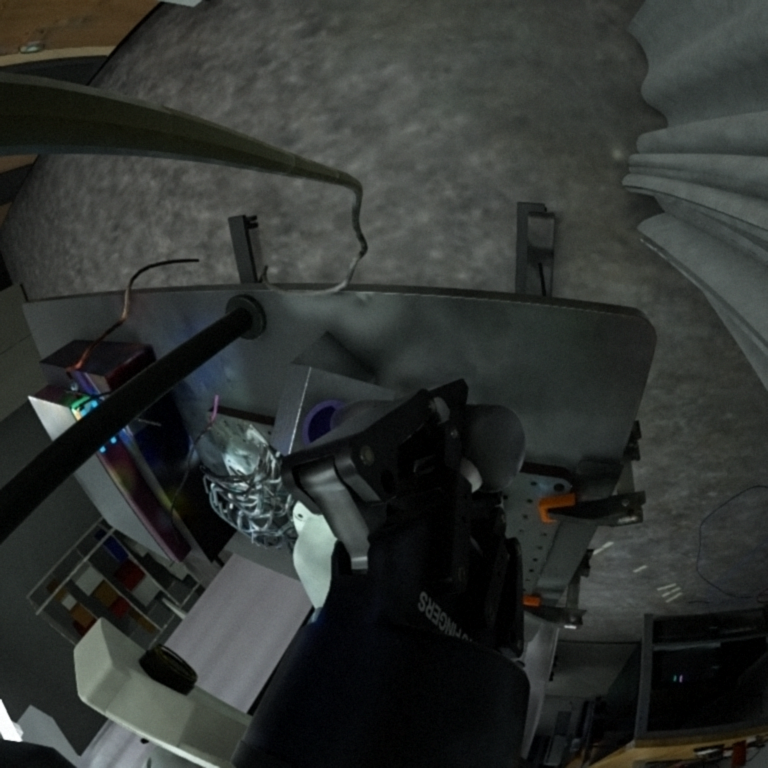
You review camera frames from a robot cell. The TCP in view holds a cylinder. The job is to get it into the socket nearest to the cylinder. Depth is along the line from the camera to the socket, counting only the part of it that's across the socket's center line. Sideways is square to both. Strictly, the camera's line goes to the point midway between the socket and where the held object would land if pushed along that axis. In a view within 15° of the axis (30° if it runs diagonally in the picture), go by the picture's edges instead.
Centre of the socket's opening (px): (331, 430)
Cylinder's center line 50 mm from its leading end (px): (379, 430)
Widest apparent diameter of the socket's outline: 50 px
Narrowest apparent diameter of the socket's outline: 44 px
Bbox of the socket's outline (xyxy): [308, 406, 353, 454]
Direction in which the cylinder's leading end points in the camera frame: [-0.55, -0.01, 0.84]
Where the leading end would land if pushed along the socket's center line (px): (342, 422)
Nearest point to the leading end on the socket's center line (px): (332, 431)
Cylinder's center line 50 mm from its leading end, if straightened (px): (379, 436)
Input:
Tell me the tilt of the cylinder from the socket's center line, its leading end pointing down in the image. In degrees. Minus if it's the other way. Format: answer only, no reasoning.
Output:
+5
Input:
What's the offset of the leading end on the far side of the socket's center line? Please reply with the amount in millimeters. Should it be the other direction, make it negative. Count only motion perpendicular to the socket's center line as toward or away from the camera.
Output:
+6
